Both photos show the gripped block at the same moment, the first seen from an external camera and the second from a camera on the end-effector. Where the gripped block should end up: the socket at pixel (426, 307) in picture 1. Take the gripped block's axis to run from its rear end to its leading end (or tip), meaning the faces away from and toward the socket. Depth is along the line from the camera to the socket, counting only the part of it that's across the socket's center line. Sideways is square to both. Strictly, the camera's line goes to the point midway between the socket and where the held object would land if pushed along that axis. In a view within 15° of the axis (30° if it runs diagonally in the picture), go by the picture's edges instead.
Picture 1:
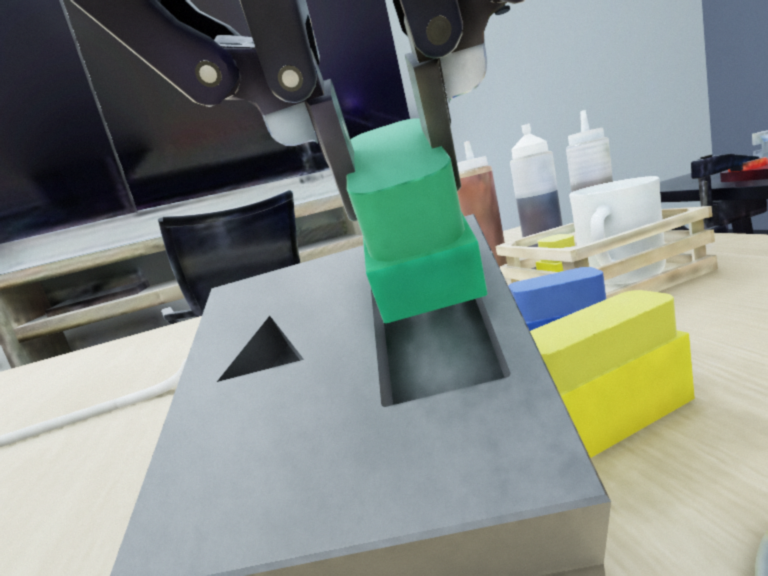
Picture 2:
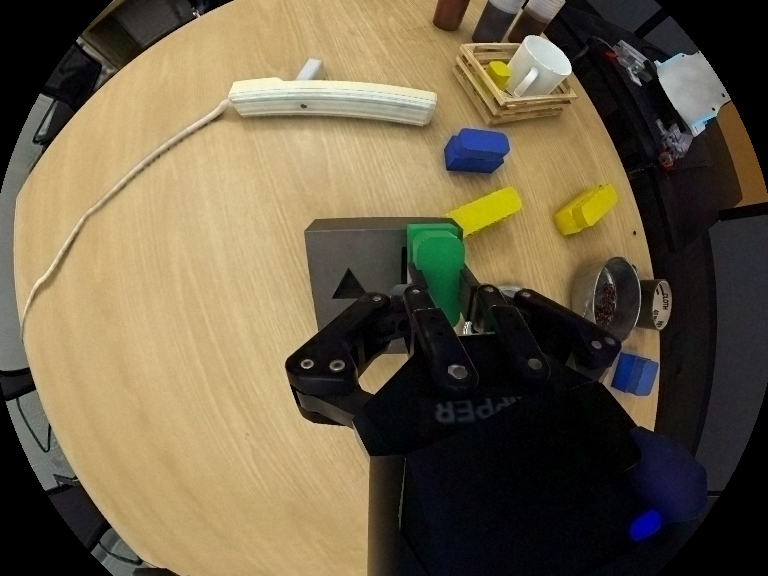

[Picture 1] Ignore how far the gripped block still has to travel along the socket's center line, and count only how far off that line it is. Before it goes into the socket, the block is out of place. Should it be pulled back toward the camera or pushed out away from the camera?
Pulled back

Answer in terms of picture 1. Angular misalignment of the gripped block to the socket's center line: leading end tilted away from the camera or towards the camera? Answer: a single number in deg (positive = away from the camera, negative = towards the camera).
-6

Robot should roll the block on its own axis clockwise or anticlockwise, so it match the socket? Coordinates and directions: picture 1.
clockwise

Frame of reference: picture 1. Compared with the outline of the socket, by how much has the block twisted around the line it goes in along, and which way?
Anticlockwise, 2°.
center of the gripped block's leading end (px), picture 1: (419, 257)
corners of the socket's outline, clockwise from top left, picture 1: (368, 261), (457, 236), (512, 376), (381, 407)
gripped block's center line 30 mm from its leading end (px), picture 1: (397, 177)
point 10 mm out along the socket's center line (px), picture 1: (419, 285)
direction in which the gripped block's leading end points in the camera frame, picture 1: [0.27, 0.79, 0.54]
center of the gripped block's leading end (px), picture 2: (429, 267)
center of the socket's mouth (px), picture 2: (423, 287)
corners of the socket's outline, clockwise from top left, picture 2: (401, 246), (449, 246), (441, 322), (399, 323)
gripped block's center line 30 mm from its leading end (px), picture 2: (437, 281)
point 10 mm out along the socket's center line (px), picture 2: (425, 294)
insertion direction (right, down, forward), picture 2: [-0.01, -0.47, 0.88]
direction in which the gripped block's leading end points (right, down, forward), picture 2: [-0.01, -0.38, 0.93]
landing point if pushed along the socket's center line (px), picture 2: (427, 264)
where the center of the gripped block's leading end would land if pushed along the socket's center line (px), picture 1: (423, 269)
